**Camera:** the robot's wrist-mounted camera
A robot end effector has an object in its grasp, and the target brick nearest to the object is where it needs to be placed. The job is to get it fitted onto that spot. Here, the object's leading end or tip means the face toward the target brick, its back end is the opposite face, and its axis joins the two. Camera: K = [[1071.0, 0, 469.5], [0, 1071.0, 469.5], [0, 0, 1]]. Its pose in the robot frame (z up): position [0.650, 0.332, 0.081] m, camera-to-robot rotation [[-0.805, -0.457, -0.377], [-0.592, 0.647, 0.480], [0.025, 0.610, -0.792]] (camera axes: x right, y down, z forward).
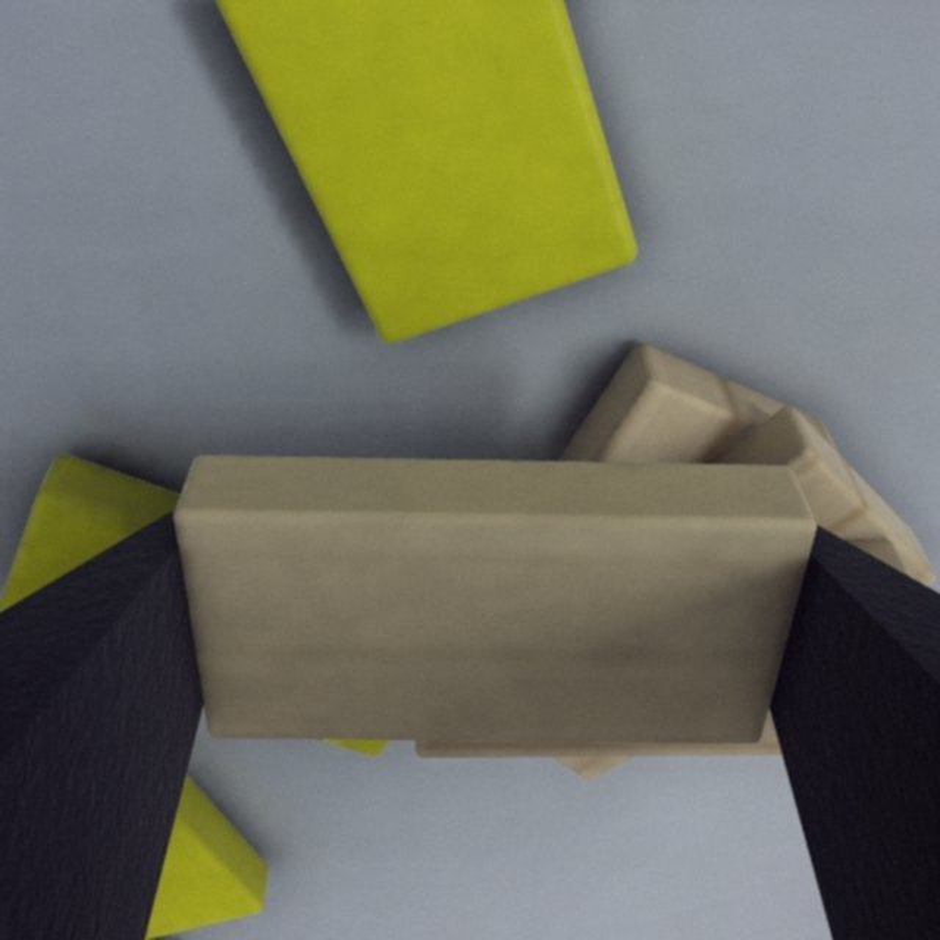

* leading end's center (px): (489, 574)
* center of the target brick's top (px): (653, 683)
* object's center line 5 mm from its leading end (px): (490, 621)
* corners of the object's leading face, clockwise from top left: (193, 451), (792, 461), (740, 679), (224, 672)
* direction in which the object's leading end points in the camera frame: [-0.01, -0.56, 0.83]
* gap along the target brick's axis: 3.2 mm
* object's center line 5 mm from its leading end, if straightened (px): (491, 624)
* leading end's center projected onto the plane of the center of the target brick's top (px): (487, 544)
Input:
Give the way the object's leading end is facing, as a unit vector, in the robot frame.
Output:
[-0.05, 0.04, -1.00]
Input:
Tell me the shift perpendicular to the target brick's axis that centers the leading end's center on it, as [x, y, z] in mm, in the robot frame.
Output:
[-20.6, 4.3, 0.0]
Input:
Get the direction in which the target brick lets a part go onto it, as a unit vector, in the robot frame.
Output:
[0.00, 0.00, -1.00]
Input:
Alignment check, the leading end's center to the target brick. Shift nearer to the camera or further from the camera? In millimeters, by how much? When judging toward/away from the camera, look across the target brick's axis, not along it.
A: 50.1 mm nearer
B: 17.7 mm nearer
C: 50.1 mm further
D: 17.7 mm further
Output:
D
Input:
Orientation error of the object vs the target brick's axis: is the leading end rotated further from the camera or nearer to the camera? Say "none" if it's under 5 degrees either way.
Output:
none
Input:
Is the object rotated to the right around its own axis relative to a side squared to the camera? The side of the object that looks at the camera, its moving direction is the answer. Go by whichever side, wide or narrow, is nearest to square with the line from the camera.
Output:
yes
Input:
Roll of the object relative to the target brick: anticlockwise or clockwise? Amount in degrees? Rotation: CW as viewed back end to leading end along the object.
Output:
0 degrees
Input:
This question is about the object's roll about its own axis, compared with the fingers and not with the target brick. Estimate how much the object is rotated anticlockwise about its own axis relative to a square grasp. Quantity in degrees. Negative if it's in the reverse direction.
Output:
0
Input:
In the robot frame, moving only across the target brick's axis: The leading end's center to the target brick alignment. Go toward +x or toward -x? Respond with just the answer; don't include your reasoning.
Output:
-x
